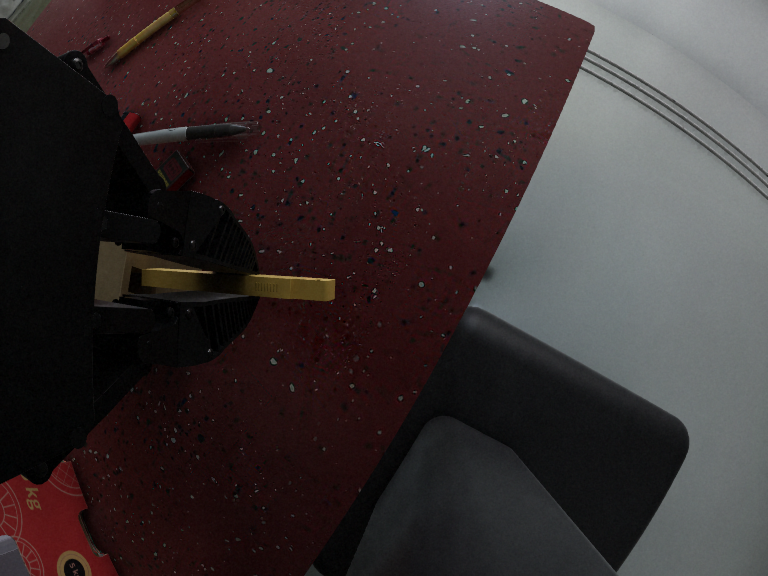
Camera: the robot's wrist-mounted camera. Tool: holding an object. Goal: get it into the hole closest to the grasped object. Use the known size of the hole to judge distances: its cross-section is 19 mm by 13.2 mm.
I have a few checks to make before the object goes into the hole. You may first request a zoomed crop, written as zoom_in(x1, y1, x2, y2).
zoom_in(90, 220, 220, 350)
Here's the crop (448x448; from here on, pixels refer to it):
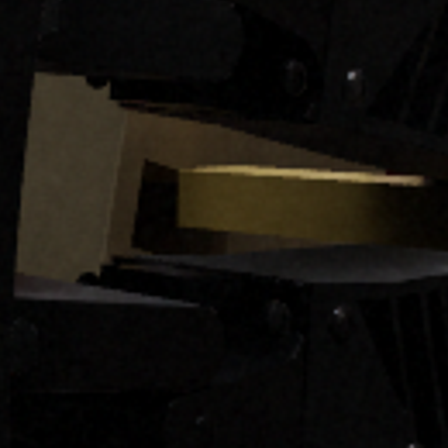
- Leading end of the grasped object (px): [206, 195]
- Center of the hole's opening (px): [177, 214]
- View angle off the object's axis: 46.2 deg
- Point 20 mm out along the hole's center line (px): [274, 221]
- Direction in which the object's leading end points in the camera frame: [-0.98, -0.07, 0.17]
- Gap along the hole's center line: 2.8 mm
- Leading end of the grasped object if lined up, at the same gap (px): [190, 215]
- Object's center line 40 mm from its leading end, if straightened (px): [415, 206]
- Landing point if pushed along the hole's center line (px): [193, 194]
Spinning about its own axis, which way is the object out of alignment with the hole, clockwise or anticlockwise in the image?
It's out anticlockwise.
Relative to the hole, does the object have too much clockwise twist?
No.
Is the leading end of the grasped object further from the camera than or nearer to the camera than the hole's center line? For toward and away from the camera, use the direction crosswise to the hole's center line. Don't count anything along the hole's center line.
Further
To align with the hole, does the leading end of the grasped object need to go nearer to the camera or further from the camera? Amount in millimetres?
Nearer, 3.6 mm
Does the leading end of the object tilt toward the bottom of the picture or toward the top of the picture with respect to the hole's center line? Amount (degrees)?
Up, 1.0 deg
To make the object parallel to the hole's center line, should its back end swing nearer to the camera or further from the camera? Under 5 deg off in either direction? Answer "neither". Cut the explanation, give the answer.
neither
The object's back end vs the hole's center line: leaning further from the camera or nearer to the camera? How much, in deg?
Nearer, 2.4 deg
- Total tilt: 2.6 deg
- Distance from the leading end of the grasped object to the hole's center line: 4.9 mm
